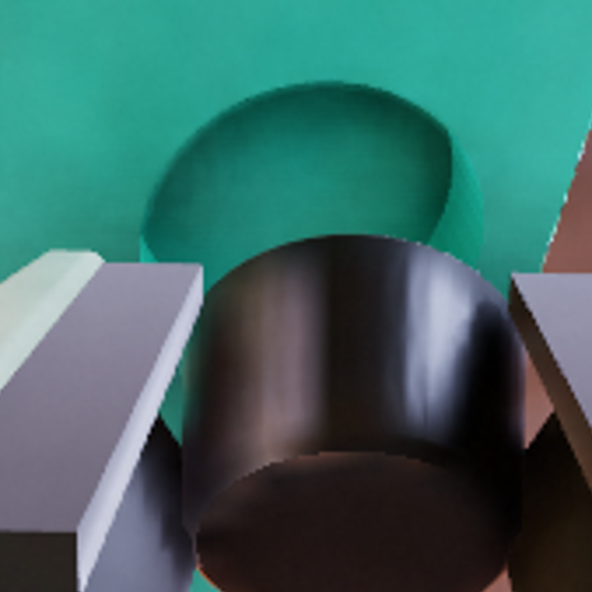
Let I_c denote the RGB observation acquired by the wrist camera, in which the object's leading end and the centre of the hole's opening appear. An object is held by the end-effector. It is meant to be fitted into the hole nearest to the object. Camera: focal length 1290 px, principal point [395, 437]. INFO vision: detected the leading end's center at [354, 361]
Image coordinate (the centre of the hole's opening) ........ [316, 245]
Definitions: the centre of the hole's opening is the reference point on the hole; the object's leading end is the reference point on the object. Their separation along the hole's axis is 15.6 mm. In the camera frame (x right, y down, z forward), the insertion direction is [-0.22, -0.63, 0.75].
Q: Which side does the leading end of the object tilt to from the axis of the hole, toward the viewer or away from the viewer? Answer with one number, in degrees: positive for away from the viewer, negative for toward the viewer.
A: -6

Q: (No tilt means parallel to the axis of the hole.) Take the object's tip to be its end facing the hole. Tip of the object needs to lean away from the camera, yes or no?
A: Yes

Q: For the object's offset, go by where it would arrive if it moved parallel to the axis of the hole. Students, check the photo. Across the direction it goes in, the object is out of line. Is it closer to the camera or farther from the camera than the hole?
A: Farther

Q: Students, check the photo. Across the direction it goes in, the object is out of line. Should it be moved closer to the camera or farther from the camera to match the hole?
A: Closer

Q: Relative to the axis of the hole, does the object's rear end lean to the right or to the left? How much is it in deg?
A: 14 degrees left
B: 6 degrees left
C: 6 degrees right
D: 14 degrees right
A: A

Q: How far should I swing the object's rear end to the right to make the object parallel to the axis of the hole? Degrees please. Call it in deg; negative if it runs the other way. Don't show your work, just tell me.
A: 14
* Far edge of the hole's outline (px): [360, 374]
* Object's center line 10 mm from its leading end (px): [353, 452]
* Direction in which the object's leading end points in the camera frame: [-0.02, -0.76, 0.65]
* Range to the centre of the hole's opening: 12.0 cm
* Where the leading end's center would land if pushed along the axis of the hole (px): [321, 263]
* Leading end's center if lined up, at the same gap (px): [349, 342]
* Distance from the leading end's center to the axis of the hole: 2.1 mm
